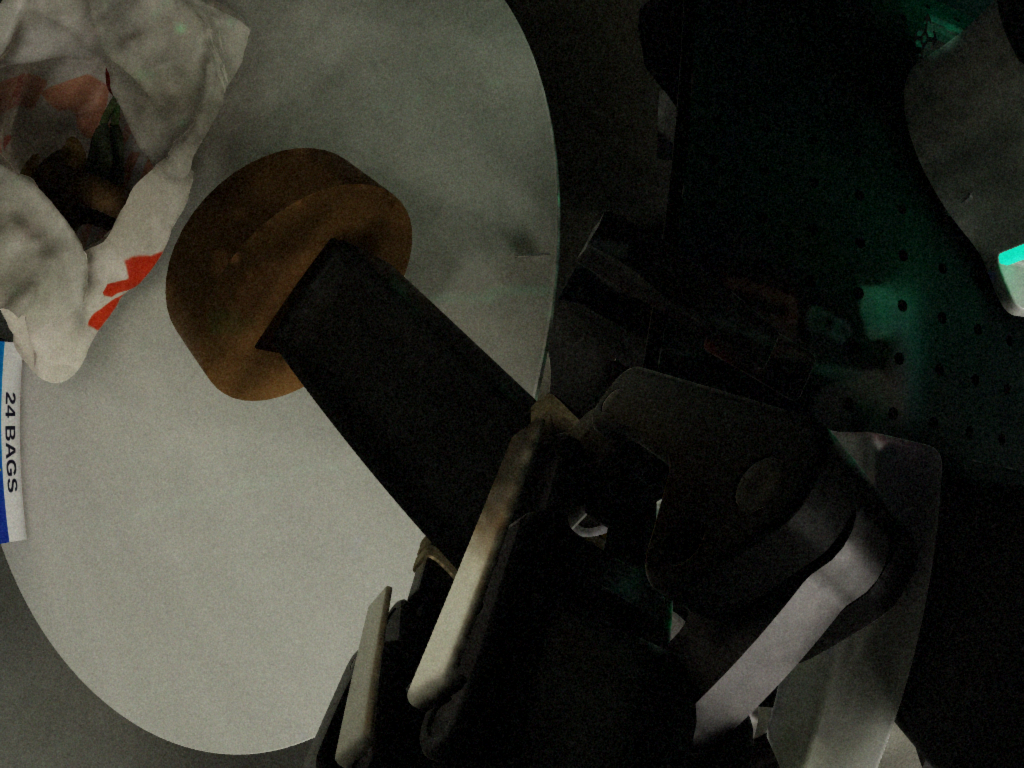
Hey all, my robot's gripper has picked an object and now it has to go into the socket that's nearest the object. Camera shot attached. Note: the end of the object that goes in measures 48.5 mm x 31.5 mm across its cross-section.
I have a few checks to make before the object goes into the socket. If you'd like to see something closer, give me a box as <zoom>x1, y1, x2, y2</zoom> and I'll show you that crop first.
<zoom>200, 120, 590, 510</zoom>
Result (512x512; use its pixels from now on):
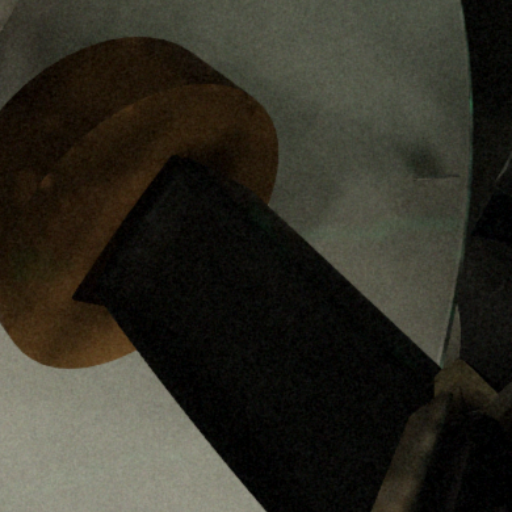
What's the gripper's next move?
Swing the object's rear end 3° up in the image and 5° away from the camera, pivoting on its leading end. Turn it 4° clockwise, as seen from its rear end. Move the object 4.8 mm down in the image. Then guide it straight in.
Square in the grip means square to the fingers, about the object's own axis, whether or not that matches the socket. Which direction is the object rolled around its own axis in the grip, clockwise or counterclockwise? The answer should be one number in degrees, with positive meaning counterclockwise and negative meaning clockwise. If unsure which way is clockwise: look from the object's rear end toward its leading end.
-6
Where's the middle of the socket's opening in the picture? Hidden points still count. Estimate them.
x=153, y=240
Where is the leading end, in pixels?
x=168, y=232
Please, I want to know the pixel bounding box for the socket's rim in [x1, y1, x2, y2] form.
[69, 152, 231, 312]
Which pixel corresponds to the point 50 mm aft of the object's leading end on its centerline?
x=265, y=341
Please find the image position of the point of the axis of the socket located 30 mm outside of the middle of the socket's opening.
x=214, y=301
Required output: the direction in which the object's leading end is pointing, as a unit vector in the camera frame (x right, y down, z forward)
[-0.69, -0.65, 0.31]
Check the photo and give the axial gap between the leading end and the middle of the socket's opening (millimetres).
2.1 mm
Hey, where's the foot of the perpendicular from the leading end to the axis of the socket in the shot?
x=157, y=244
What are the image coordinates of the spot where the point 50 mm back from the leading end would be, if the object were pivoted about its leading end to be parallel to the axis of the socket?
x=278, y=339
